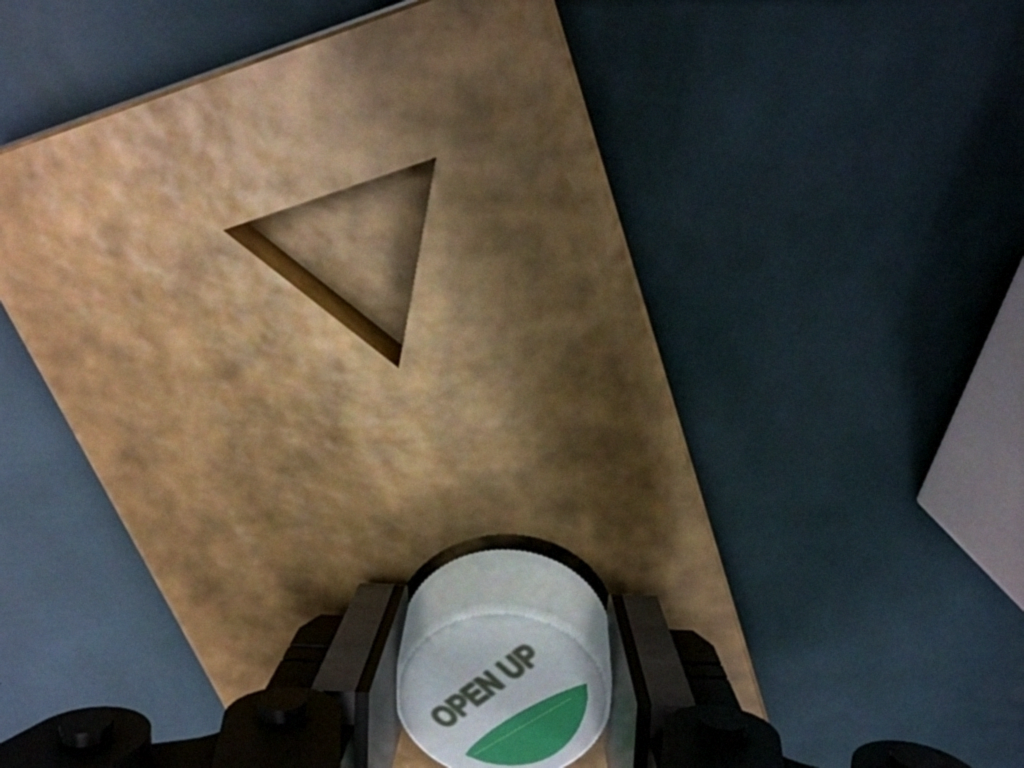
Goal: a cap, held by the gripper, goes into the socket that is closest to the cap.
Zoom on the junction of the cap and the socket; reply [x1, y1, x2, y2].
[360, 380, 720, 740]
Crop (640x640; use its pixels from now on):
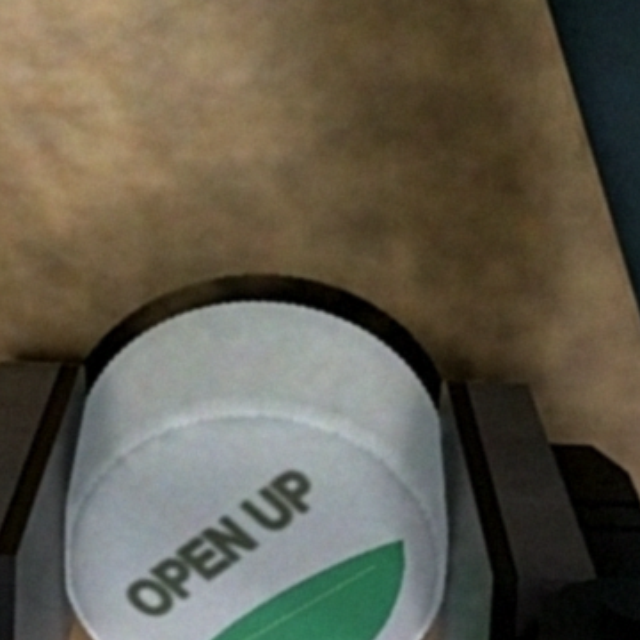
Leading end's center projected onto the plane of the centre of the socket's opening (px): [260, 449]
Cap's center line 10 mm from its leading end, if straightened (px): [262, 533]
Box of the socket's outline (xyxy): [61, 274, 452, 600]
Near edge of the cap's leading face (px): [255, 299]
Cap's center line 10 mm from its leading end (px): [255, 535]
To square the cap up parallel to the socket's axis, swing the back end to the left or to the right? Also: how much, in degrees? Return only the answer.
4 degrees right
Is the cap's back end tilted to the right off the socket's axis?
No
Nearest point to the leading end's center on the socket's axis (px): [257, 451]
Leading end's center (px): [260, 456]
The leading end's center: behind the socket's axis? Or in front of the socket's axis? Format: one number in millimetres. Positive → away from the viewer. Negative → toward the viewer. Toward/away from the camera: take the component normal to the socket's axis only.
0.6
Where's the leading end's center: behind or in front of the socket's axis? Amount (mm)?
0.6 mm behind
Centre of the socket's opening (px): [257, 444]
